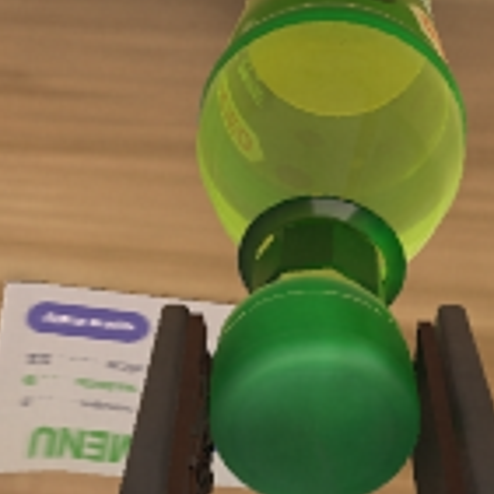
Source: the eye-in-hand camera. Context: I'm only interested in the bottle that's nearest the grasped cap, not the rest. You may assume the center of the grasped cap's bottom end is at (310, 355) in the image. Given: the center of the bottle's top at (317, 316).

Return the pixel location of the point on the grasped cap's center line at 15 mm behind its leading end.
(315, 431)
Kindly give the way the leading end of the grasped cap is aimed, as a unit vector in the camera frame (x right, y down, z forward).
[0.02, -0.33, 0.94]
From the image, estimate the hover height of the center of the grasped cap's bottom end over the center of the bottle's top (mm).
18.0 mm
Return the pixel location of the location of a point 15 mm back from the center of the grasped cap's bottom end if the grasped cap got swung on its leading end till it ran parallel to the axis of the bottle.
(304, 437)
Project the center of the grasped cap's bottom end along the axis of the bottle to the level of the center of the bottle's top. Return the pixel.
(316, 277)
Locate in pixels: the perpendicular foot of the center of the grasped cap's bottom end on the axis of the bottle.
(311, 397)
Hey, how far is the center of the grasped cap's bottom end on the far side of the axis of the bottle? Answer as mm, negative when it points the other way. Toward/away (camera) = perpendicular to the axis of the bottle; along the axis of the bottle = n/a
-8.6
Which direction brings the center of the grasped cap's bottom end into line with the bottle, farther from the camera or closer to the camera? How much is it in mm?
farther, 8.6 mm
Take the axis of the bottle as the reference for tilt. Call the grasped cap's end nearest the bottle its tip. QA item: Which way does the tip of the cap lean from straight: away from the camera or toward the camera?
The tip leans 5° away from the camera.
